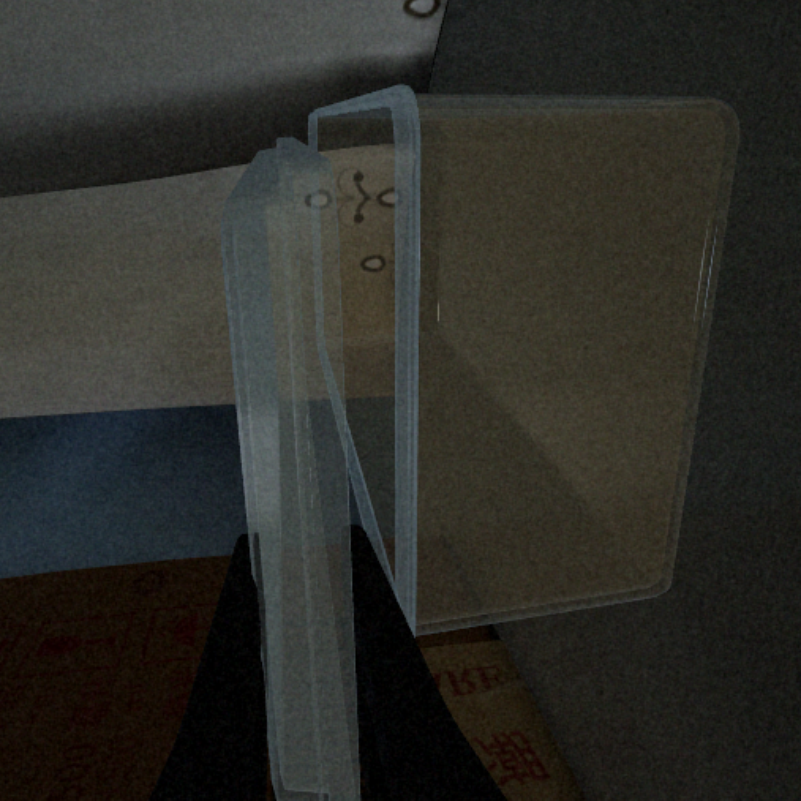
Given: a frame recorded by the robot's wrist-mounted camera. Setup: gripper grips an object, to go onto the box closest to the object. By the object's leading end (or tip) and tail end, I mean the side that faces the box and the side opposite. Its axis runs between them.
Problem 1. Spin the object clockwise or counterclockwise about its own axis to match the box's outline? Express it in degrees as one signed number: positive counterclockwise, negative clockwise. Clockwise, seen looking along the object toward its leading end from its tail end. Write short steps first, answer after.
Across its leading end, its midline runs from (301, 142) to (322, 519)
Matched to the box, that would run from (301, 142) to (321, 519)
So it's rolled about 0°
So: 0

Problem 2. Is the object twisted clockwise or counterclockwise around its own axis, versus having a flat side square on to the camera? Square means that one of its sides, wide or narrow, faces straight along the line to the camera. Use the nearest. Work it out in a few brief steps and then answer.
Across its leading end, its midline runs from (301, 142) to (322, 519)
Square to the camera, that would run from (299, 153) to (326, 554)
So it's rolled about 21° clockwise
So: clockwise

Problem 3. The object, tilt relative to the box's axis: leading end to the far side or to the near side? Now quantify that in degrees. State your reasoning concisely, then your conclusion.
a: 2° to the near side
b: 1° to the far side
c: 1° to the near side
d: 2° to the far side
If it were straight, the object would be seen about 86° from end-on
It's seen about 88° from end-on
Its tail end leans 88 - 86 = 2° to the far side, so its leading end points to the near side
So: a

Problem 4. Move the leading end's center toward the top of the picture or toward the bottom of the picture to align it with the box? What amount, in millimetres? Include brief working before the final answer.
Leading end at (312, 348), box at (336, 286)
Gap along the axis ≈ 9.3 mm
Pushed straight on, it lands at (346, 345)
Its miss has a component of 59.7 px toward the bottom of the picture
Scale that way ≈ 3.45 px/mm
Offset = 59.7 / 3.45 = 17.3 mm
So: 17.3 mm up

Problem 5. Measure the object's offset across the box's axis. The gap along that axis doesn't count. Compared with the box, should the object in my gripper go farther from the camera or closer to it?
It should go farther from the camera.

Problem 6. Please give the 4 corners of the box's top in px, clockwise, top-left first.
(307, 112), (398, 87), (398, 663), (317, 348)

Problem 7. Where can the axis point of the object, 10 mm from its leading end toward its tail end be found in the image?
(276, 350)

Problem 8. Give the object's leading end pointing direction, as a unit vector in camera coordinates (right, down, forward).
[1.00, -0.07, 0.05]

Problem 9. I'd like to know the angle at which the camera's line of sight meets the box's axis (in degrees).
84

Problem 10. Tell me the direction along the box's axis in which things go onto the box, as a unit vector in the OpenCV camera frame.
[0.99, -0.06, 0.08]

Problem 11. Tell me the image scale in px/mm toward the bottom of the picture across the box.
3.3

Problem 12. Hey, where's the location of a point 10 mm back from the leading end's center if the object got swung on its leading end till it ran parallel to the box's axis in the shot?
(276, 350)
